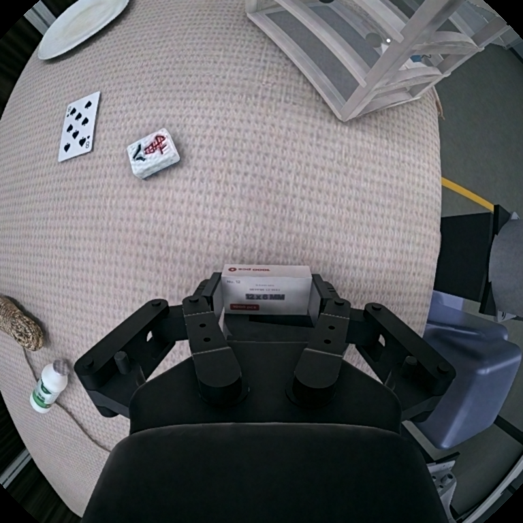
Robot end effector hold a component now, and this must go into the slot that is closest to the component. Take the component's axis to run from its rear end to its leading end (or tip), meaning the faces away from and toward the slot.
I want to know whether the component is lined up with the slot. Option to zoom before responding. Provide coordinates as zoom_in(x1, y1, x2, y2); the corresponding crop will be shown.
zoom_in(180, 180, 410, 410)
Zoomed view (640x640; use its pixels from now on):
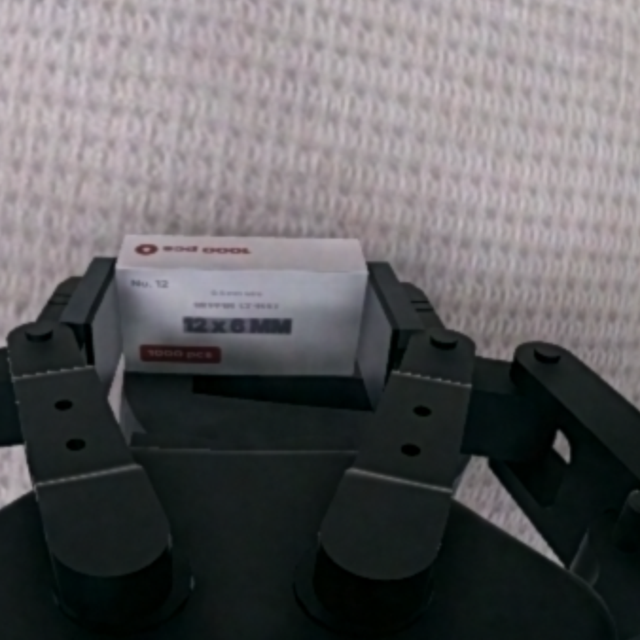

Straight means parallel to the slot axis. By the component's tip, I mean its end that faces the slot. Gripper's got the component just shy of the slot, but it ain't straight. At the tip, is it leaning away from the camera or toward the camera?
Away

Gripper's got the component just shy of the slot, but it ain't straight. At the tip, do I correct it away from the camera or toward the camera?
Toward

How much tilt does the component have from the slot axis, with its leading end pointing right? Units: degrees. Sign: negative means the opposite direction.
+6

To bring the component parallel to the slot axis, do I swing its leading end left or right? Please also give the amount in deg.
Left, 6 deg

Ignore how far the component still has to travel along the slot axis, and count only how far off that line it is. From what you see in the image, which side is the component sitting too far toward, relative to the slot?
The left

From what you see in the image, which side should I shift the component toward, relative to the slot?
The right
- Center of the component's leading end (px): (239, 356)
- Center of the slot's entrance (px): (304, 388)
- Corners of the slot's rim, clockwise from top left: (193, 359), (400, 381), (416, 414), (192, 393)
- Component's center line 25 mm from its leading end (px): (241, 271)
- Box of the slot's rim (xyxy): [192, 359, 416, 414]
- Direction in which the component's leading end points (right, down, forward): [-0.01, 0.88, 0.47]
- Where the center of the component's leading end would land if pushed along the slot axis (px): (235, 375)
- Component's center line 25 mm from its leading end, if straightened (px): (256, 263)
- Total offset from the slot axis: 18 mm
